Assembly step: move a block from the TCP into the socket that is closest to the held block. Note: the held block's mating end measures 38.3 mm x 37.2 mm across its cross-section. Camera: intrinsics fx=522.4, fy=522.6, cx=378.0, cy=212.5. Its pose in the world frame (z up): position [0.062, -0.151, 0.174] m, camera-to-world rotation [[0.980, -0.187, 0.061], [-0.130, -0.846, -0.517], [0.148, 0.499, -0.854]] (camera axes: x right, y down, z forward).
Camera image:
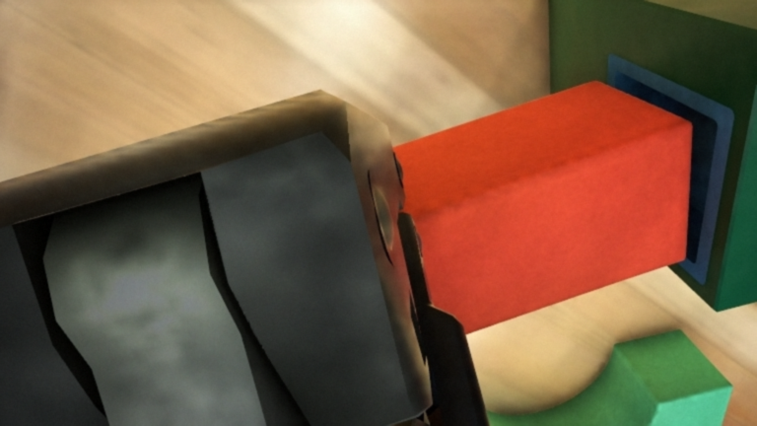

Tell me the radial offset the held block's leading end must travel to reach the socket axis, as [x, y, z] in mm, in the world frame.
[0.0, -0.3, 0.4]
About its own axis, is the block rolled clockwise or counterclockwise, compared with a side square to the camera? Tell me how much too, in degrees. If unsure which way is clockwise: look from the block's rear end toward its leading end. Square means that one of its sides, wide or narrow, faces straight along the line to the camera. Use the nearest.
33° clockwise
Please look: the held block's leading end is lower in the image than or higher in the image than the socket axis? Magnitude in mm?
0.4 mm higher
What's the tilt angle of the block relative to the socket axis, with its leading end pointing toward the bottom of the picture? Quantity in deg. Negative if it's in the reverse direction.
-4
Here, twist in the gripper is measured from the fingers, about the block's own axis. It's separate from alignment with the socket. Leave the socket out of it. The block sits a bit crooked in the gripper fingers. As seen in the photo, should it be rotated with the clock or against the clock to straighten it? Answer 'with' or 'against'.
with
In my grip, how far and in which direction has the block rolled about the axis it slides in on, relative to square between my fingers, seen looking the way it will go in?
2° counterclockwise
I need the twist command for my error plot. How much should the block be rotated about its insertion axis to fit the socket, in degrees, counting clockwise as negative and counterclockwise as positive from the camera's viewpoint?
-2°
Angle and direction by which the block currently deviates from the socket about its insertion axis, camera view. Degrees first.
2° counterclockwise
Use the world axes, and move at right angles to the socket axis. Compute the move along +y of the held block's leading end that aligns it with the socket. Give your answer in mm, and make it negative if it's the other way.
-0.3
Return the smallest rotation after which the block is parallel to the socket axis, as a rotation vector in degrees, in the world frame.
[0, -2, -3]
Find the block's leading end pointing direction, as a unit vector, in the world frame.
[0.99, 0.12, -0.04]
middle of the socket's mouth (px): (653, 163)
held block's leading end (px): (640, 164)
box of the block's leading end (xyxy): [596, 78, 696, 261]
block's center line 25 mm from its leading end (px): (549, 194)
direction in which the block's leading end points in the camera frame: [0.95, -0.31, 0.03]
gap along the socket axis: 3.3 mm
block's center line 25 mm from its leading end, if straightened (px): (547, 187)
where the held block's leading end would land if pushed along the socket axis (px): (652, 161)
